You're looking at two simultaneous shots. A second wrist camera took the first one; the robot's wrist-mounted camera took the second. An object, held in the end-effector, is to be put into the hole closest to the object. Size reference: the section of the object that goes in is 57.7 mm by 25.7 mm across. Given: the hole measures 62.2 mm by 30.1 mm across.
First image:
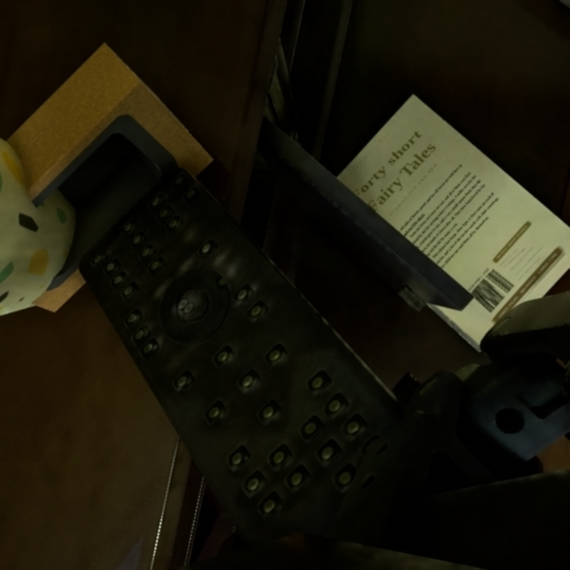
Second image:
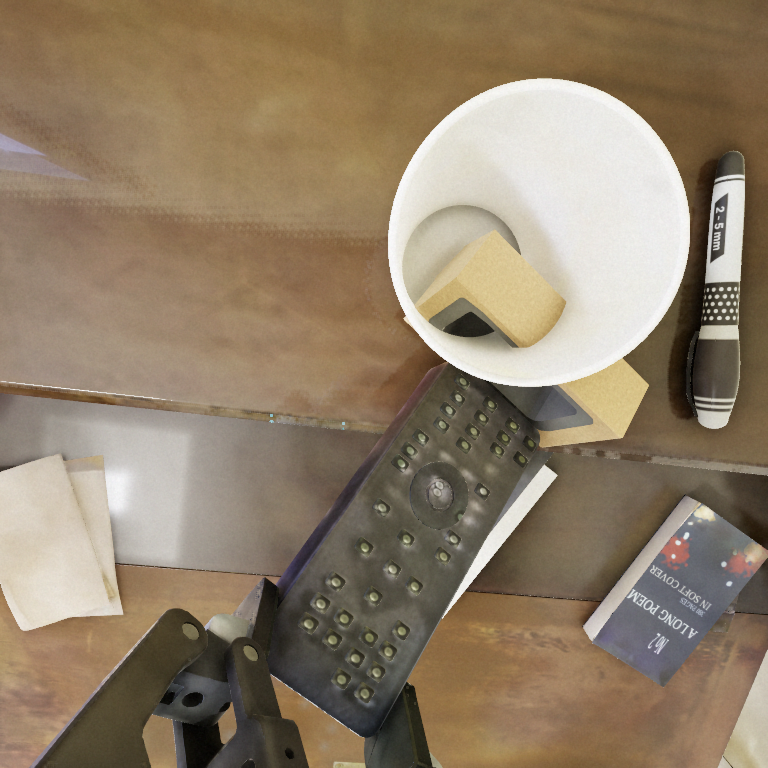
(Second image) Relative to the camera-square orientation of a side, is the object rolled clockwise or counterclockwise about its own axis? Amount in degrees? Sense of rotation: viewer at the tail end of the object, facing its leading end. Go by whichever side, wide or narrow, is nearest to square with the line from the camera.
Clockwise, 23°

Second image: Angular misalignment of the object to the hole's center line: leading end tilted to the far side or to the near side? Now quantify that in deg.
Near side, 1°

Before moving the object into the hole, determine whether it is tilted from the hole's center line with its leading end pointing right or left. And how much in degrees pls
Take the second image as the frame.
Left, 1°

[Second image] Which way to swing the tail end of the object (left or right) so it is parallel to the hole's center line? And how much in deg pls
Left, 1°

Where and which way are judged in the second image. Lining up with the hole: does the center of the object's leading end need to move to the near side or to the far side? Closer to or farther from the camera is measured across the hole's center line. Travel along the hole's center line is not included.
Near side

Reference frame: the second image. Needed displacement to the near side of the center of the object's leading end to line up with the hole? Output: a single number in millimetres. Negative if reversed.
25.3
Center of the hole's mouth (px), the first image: (84, 211)
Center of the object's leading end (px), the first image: (143, 225)
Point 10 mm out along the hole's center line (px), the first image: (94, 227)
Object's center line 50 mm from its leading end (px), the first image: (204, 306)
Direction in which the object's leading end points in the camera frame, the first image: [-0.58, -0.65, 0.50]
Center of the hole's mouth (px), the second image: (505, 371)
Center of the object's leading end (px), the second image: (487, 398)
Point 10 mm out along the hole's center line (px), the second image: (494, 388)
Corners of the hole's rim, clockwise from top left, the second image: (436, 331), (472, 309), (580, 413), (533, 422)
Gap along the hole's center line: 2.4 mm
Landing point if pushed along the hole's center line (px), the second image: (489, 394)
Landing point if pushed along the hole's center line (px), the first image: (140, 221)

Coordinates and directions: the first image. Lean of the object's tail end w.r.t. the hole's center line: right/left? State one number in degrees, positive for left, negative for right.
-1

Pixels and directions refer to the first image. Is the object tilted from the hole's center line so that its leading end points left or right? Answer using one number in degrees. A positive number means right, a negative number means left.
-1
